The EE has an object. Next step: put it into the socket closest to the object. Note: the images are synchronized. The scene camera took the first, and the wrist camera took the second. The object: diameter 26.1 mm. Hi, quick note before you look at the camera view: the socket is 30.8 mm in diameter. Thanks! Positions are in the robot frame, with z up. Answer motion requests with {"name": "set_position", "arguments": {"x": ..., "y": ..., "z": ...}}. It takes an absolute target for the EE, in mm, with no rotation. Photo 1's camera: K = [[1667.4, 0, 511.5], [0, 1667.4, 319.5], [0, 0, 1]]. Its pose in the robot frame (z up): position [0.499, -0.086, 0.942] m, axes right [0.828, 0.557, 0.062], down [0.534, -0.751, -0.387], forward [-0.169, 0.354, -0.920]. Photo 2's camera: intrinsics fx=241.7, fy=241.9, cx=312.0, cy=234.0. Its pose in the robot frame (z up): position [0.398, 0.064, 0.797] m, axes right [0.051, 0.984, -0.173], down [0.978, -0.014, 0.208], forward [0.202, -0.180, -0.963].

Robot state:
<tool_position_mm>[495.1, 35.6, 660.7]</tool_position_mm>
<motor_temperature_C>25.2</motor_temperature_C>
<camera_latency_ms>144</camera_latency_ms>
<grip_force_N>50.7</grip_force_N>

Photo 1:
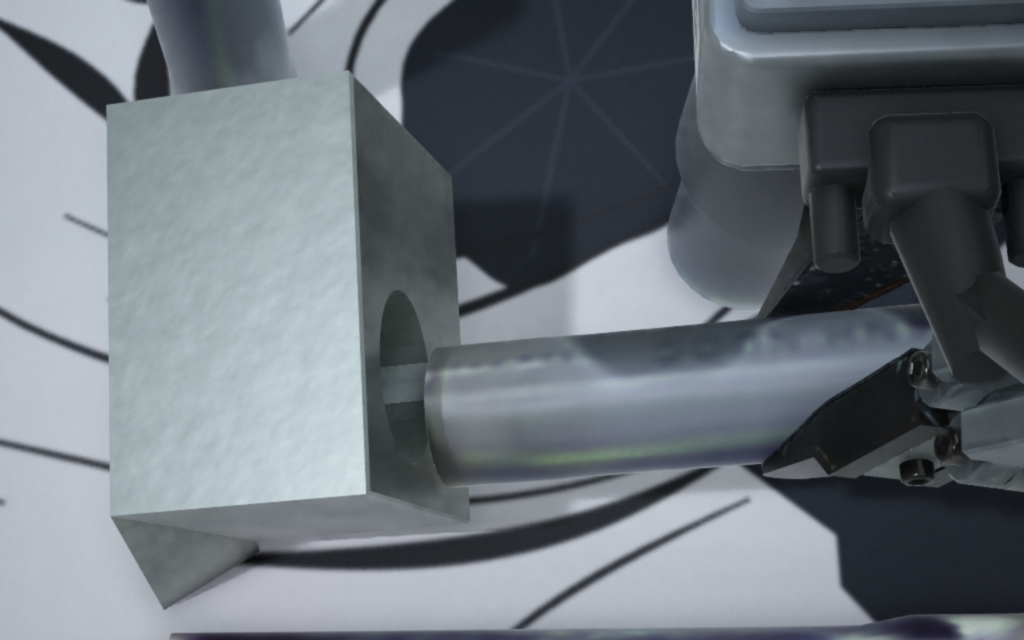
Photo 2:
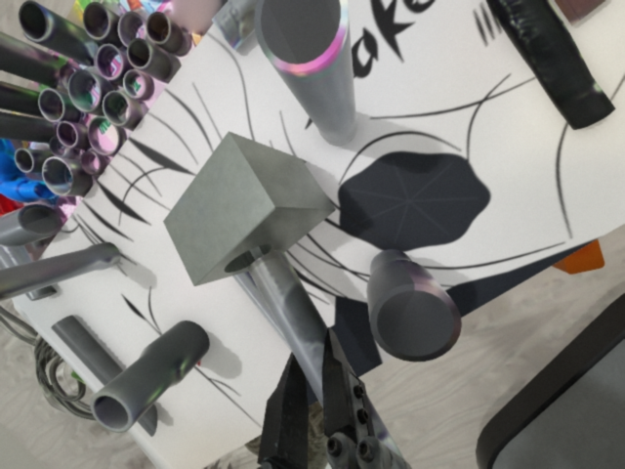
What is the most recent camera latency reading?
144 ms
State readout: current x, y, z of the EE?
[495.1, 35.6, 660.7]
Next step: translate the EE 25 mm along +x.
{"name": "set_position", "arguments": {"x": 520.1, "y": 35.6, "z": 660.7}}
